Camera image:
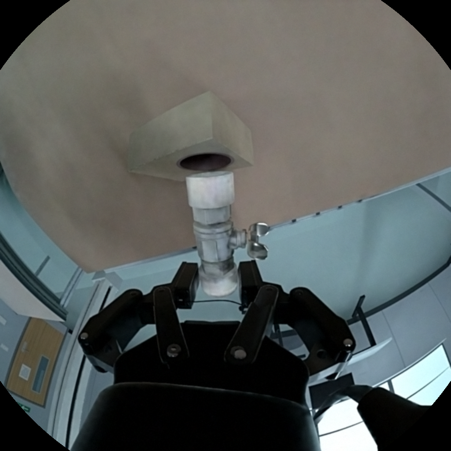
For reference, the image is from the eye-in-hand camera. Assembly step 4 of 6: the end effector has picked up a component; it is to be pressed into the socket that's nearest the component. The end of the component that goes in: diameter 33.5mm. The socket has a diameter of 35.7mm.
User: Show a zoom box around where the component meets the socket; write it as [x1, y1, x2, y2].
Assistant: [80, 100, 350, 370]
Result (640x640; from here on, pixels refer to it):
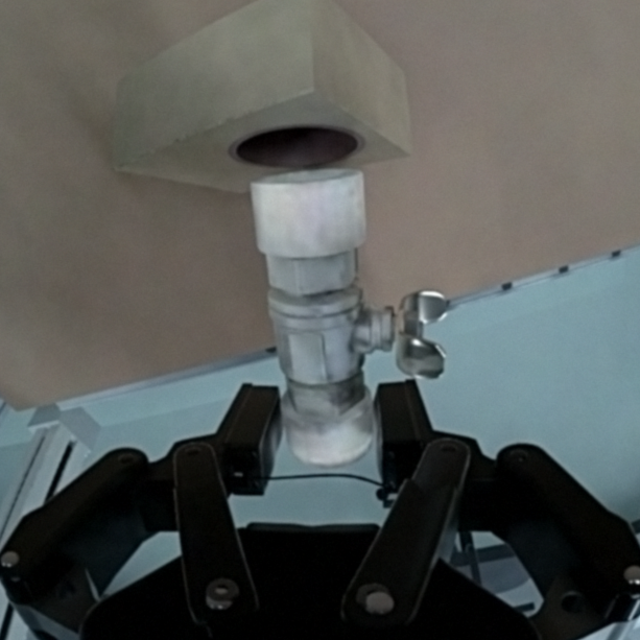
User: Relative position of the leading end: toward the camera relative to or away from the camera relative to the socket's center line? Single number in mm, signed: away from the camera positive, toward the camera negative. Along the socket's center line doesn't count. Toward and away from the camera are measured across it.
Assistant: 4
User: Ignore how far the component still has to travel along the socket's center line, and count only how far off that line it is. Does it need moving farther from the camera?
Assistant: No.
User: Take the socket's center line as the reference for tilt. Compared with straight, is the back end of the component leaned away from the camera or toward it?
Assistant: Away from the camera
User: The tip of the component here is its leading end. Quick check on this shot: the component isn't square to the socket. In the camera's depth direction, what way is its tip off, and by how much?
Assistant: Toward the camera, 22°
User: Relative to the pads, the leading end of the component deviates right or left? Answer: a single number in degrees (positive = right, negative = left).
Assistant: -1
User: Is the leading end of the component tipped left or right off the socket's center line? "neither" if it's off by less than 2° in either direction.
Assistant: neither
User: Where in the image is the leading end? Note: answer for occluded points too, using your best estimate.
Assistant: (306, 175)
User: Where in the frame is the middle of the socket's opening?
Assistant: (297, 149)
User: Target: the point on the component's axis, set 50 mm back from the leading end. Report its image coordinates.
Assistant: (319, 326)
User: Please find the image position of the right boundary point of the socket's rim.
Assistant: (357, 145)
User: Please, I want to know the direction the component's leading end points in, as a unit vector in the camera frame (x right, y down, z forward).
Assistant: [-0.06, -0.92, -0.39]
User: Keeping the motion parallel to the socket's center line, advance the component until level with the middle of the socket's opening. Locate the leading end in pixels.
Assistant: (304, 152)
